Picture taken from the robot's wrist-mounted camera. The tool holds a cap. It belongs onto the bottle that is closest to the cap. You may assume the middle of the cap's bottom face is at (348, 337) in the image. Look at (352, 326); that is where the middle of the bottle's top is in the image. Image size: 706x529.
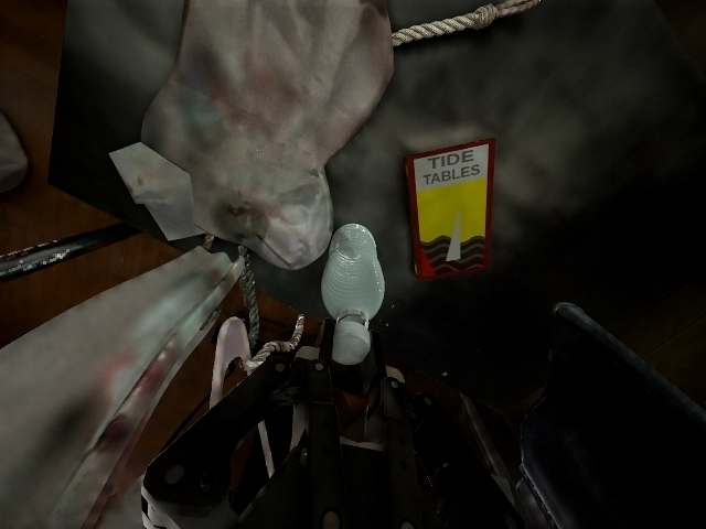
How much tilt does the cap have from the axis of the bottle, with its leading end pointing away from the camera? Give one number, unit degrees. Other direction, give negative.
-1
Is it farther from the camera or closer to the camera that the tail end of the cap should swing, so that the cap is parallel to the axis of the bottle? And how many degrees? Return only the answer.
1° closer
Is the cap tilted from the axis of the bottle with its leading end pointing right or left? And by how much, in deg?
0°
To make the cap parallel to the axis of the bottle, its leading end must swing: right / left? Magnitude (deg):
0°
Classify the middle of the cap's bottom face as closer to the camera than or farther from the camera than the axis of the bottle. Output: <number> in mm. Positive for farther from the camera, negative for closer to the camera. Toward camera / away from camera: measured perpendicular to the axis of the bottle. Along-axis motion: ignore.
0
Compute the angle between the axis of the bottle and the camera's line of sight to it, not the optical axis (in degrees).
40
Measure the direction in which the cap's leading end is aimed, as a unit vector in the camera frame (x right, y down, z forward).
[-0.01, -0.44, 0.90]
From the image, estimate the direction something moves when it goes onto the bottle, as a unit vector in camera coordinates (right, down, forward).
[-0.01, -0.42, 0.91]
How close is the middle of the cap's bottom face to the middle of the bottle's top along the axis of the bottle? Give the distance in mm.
12 mm
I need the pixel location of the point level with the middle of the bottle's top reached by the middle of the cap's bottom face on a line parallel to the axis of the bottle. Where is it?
(348, 326)
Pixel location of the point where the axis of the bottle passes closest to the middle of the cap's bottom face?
(352, 337)
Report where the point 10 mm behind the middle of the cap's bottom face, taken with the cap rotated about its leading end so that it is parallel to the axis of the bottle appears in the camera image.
(348, 347)
